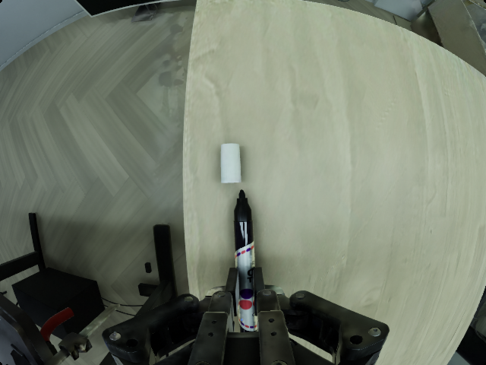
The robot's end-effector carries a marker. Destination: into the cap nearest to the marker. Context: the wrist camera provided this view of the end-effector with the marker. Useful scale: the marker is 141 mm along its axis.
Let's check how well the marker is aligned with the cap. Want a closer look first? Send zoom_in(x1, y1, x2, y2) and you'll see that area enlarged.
zoom_in(180, 130, 280, 230)
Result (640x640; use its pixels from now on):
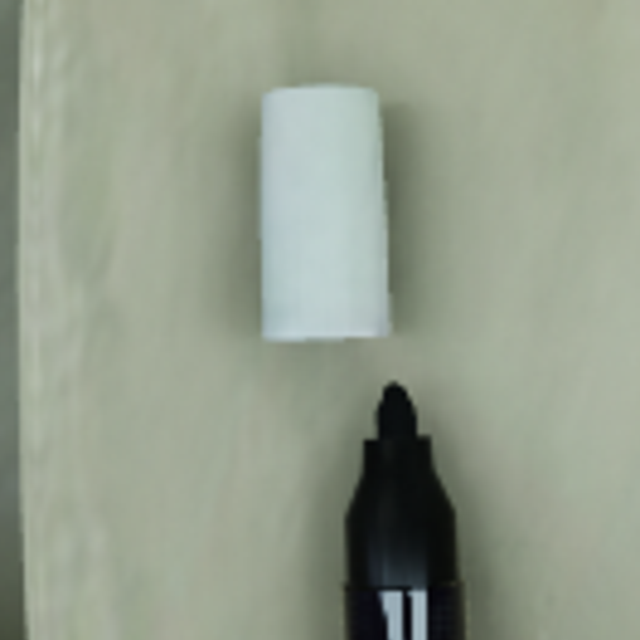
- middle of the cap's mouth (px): [326, 336]
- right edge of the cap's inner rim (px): [388, 334]
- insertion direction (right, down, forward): [-0.03, -1.00, -0.03]
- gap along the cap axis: 5.5 mm
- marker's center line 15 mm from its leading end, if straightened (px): [398, 509]

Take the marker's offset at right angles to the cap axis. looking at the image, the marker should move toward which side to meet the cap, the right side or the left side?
the left side

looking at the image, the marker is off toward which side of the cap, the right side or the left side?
the right side
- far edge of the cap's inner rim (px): [328, 335]
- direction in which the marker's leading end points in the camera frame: [-0.05, -1.00, 0.07]
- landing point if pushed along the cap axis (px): [392, 333]
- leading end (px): [394, 381]
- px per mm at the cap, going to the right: 8.8
